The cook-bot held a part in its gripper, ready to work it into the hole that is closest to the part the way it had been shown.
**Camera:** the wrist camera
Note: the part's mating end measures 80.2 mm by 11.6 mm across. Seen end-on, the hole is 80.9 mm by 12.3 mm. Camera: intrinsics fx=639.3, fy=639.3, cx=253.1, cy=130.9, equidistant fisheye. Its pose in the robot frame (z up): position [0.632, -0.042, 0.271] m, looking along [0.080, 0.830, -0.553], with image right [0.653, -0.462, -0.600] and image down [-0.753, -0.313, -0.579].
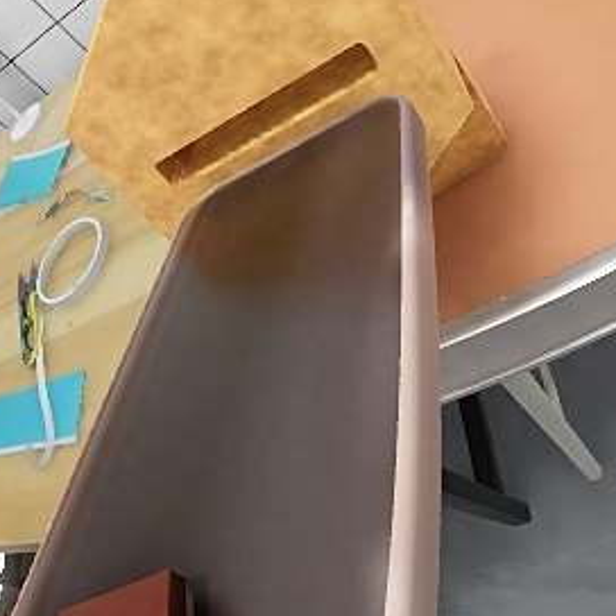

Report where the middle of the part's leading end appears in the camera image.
(299, 156)
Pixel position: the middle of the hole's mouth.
(261, 121)
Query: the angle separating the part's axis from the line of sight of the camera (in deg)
34°
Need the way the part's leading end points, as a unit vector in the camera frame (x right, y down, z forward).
[0.18, -0.51, 0.84]
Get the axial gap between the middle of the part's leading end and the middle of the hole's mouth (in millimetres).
13.4 mm
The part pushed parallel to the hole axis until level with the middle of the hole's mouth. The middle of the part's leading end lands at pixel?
(300, 132)
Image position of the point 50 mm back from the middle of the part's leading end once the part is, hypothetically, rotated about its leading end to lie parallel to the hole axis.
(293, 277)
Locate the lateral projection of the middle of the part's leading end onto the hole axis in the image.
(257, 145)
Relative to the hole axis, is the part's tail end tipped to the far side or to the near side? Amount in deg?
near side, 1°
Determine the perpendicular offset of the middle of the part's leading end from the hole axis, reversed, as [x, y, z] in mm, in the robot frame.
[-5.5, 6.0, 9.9]
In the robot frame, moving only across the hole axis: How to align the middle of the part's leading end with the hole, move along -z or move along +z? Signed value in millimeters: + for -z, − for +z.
-9.9
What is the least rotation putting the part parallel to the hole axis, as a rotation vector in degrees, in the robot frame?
[4, -2, 4]
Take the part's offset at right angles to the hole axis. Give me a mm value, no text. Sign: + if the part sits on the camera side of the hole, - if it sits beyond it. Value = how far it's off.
-2.8
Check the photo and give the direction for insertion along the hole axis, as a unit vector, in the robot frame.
[0.52, 0.83, -0.21]
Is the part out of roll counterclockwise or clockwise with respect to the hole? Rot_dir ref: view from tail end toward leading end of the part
counterclockwise
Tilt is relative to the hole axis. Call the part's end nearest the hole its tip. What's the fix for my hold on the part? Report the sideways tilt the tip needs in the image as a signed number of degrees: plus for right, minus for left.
-6°
